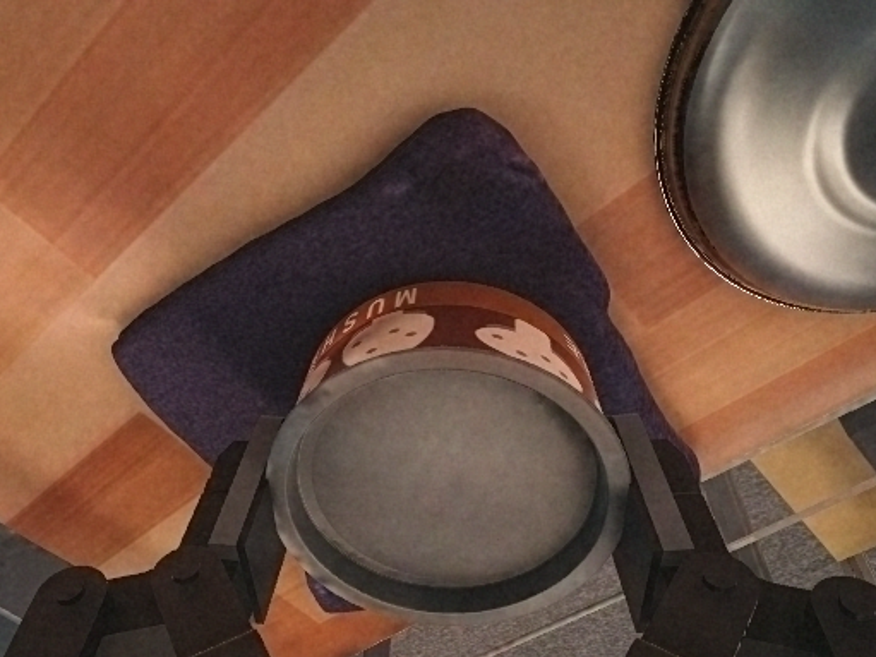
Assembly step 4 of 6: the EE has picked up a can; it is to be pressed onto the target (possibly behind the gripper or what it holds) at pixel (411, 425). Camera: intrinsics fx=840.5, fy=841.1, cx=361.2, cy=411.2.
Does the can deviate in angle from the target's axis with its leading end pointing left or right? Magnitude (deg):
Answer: Right, 1°
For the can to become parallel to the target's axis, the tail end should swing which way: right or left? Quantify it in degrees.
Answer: Right, 1°
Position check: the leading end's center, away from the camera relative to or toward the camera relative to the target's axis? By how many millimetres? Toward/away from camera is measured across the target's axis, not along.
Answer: Toward, 9 mm
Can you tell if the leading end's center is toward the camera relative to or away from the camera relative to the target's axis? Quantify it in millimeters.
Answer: Toward, 9 mm
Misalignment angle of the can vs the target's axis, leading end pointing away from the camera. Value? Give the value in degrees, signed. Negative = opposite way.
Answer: 4
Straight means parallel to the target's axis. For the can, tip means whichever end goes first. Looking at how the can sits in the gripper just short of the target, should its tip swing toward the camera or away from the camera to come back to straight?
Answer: Its tip should swing 4° toward the camera.
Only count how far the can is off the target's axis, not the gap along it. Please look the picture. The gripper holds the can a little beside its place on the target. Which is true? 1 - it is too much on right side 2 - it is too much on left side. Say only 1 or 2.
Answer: 1
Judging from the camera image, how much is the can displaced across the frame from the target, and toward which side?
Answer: 8 mm toward the right
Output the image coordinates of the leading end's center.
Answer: (446, 409)
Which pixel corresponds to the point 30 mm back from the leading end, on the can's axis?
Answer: (443, 501)
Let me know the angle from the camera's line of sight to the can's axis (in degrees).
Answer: 35°
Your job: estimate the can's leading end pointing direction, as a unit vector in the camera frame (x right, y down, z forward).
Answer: [0.10, -0.57, 0.81]
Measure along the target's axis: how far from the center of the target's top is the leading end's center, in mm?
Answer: 5 mm
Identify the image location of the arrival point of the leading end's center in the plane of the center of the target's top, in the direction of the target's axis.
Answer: (446, 393)
